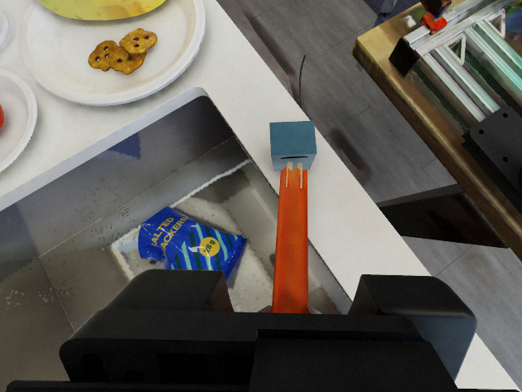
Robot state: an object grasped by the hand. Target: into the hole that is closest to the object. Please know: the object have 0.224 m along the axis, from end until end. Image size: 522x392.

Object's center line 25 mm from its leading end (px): [294, 185]
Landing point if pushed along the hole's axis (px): [294, 158]
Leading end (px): [294, 162]
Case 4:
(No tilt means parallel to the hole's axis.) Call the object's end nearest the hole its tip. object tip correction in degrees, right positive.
-5
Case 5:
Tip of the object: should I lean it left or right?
Left.
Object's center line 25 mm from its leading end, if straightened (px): [296, 188]
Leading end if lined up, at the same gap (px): [294, 161]
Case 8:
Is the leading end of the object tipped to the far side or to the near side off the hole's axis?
Far side
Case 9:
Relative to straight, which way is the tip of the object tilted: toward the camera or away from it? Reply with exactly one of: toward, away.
away
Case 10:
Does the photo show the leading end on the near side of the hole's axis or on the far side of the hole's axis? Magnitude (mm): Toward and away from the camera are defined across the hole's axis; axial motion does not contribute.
Hard to tell from this view: probably between 2.0 mm to the far side and 15.0 mm to the far side. A closer look or another angle would help.
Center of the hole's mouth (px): [294, 157]
